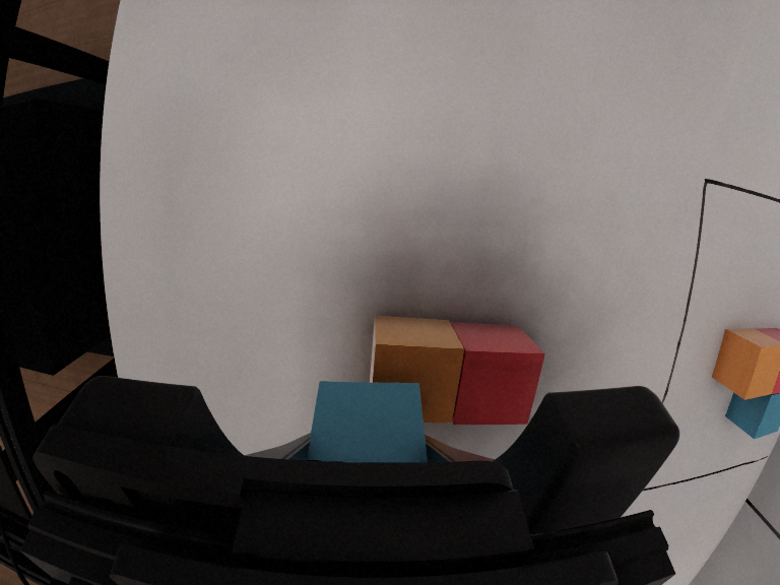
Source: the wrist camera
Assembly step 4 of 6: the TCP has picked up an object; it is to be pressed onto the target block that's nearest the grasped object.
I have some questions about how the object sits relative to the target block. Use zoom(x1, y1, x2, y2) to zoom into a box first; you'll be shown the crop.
zoom(190, 250, 500, 560)
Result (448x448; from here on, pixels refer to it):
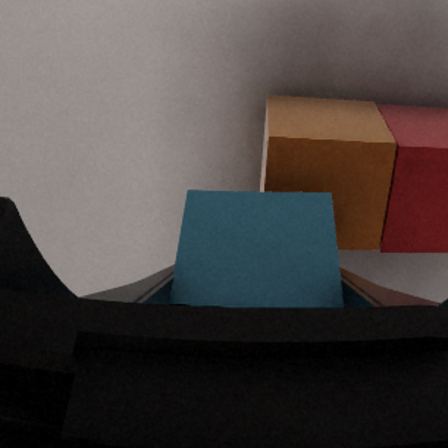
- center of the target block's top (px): (326, 197)
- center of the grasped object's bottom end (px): (259, 240)
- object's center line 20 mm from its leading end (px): (257, 292)
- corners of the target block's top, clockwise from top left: (267, 135), (398, 142), (378, 251), (258, 246)
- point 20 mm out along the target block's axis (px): (333, 230)
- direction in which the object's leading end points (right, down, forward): [-0.02, -0.49, 0.87]
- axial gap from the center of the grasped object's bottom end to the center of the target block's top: 15.3 mm
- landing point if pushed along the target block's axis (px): (259, 214)
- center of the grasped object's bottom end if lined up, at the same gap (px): (331, 221)
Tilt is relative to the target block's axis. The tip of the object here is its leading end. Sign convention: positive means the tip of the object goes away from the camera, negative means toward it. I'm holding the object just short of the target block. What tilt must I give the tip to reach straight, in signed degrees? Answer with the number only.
14
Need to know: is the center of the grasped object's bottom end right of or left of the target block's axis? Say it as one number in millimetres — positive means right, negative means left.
-21.8
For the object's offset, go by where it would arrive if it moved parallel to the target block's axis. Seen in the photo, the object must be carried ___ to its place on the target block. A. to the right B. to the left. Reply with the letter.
A
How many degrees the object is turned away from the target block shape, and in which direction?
4° counterclockwise
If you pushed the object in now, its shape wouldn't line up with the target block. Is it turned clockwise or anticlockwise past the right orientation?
It's turned anticlockwise past it.
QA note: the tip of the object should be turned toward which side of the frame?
Left
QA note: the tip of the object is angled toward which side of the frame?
Right
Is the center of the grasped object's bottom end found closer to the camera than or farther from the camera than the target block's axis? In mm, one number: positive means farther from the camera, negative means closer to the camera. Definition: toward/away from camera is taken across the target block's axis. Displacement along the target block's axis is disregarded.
3.9
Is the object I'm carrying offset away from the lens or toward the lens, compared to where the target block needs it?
It's offset away from the lens.
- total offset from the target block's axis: 22.2 mm
